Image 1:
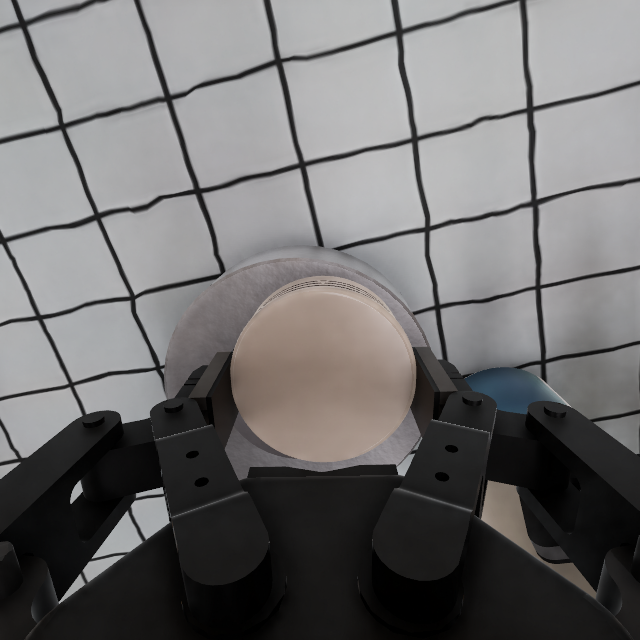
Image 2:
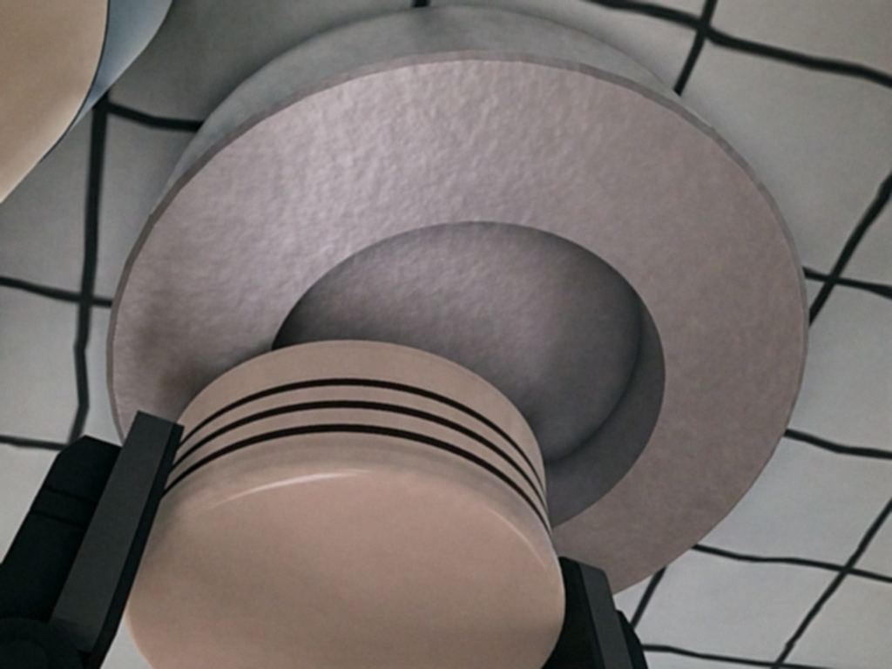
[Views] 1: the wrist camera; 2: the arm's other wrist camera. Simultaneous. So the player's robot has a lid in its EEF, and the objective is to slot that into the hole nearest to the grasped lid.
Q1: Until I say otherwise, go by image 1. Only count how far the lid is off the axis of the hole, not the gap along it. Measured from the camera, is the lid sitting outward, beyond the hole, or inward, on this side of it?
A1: Inward
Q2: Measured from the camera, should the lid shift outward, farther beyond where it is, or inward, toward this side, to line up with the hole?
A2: Outward
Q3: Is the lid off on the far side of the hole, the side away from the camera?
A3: No
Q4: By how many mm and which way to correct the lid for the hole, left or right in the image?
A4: 8.4 mm left
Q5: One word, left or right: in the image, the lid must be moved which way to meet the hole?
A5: left
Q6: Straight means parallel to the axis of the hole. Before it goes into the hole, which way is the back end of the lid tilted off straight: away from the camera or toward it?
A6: The back end is tilted 5° toward the camera.
